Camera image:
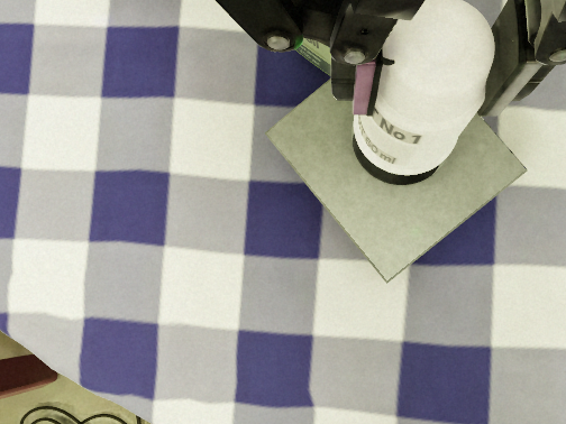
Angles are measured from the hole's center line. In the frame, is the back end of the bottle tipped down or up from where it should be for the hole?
up

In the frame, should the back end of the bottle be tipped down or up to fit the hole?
down

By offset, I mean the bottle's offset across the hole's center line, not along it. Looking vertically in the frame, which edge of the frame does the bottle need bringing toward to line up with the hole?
The bottom edge

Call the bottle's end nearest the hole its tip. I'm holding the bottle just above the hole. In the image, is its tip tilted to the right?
No
